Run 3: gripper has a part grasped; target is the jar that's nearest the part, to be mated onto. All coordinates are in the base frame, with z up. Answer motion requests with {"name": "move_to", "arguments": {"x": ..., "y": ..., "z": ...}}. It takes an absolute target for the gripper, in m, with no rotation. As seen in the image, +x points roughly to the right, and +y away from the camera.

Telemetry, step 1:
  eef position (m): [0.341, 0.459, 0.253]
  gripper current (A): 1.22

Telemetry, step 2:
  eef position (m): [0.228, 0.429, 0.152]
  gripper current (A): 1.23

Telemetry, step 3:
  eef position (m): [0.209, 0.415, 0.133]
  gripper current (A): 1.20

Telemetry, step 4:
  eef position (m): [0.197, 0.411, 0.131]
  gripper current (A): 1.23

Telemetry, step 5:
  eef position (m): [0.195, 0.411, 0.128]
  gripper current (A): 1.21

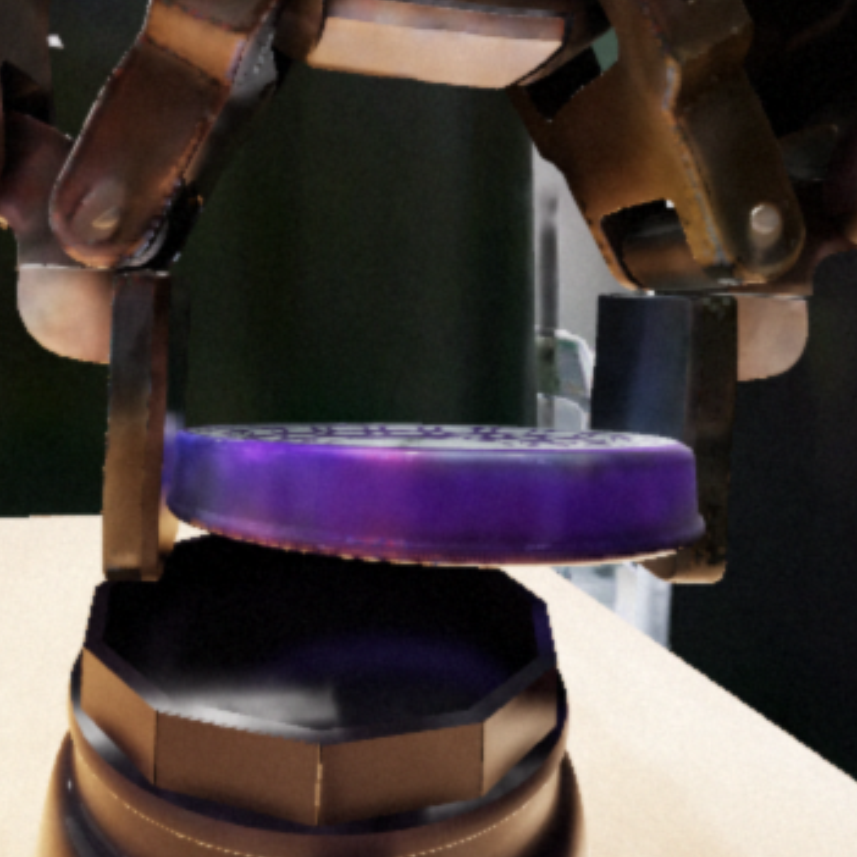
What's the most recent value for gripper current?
1.21 A
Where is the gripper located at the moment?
[0.195, 0.411, 0.128]
